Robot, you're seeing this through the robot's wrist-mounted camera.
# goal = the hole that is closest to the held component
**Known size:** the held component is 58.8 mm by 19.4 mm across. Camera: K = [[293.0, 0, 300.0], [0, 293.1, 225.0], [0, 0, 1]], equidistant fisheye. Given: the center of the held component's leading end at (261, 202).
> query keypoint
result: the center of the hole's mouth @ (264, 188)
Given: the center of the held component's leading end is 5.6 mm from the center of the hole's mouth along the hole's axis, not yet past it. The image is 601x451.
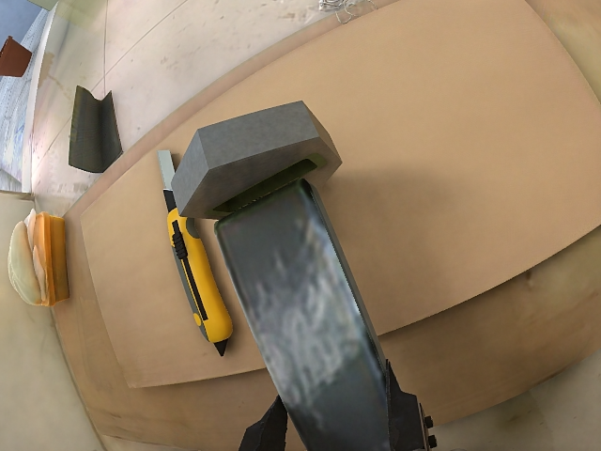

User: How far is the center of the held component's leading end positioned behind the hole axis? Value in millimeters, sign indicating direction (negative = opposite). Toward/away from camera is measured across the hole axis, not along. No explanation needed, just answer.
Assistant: +4.0

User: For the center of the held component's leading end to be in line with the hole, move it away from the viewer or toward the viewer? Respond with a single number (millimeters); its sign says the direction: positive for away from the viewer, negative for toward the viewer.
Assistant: -4.0

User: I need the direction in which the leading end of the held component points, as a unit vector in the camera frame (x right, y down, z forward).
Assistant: [-0.37, -0.92, 0.16]

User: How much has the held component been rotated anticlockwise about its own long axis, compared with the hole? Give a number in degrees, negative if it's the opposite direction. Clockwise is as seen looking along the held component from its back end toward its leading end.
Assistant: -2

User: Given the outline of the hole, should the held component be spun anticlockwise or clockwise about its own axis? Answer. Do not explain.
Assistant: anticlockwise

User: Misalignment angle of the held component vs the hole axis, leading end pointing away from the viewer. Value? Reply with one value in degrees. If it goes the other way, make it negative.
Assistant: 0

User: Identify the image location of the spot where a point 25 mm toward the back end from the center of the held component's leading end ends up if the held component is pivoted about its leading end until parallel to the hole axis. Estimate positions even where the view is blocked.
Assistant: (277, 245)

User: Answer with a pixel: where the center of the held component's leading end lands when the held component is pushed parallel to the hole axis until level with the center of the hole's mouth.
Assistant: (257, 192)

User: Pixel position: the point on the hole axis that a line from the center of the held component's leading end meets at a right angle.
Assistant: (267, 197)

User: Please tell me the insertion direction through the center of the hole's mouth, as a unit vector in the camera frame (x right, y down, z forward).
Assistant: [-0.36, -0.92, 0.16]

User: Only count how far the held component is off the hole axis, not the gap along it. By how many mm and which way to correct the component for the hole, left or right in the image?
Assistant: 4.0 mm right

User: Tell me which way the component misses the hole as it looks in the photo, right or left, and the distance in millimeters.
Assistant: Left, 4.0 millimeters

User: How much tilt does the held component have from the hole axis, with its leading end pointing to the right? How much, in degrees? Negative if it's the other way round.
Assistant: 0
